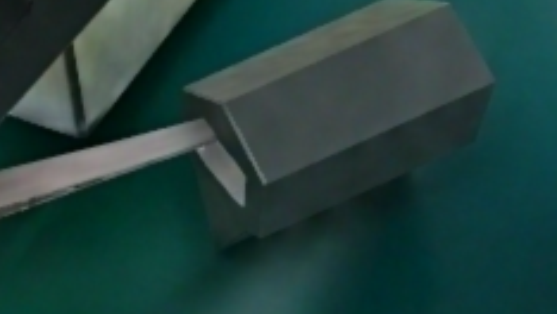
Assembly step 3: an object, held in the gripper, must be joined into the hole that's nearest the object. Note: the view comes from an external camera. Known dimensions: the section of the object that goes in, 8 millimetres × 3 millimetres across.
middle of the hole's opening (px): (219, 162)
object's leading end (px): (209, 130)
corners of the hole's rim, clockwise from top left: (198, 121), (242, 172), (240, 204), (198, 153)
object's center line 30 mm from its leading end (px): (42, 180)
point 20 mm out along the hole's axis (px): (115, 209)
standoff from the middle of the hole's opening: 0.3 mm
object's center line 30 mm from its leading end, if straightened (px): (50, 200)
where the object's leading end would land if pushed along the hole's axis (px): (211, 129)
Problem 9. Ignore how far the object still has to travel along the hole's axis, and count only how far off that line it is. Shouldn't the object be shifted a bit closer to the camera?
No
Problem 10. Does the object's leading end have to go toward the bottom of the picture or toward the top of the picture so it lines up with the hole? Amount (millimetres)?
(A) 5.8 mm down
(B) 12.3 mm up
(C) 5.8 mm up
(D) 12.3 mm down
A
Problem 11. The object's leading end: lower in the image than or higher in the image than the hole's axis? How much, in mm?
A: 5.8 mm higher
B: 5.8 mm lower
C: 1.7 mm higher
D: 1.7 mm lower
A
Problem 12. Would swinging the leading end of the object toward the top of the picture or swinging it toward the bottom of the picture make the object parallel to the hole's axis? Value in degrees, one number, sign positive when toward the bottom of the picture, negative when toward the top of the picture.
-7
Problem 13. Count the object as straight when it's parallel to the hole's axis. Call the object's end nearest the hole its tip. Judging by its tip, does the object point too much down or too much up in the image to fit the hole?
down
